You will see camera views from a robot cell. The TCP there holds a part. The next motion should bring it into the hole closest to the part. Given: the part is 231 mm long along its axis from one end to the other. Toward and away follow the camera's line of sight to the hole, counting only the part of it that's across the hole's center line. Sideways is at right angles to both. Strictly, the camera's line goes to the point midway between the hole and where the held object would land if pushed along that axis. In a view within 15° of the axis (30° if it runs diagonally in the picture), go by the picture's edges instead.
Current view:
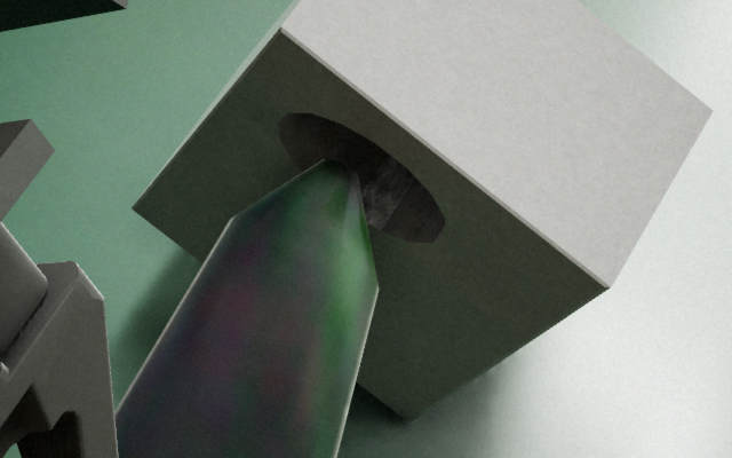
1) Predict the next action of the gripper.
Tilt the part's rear end 11 degrees to the left and 2 degrees nearer to the camera, pivoting on its leading end. Move the part 4.5 mm to the right. Then slide it straight in.
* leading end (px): (340, 169)
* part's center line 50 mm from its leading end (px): (248, 390)
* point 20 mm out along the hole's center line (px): (310, 252)
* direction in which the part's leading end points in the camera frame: [0.33, -0.81, 0.48]
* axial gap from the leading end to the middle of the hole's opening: 1.7 mm
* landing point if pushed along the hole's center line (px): (344, 163)
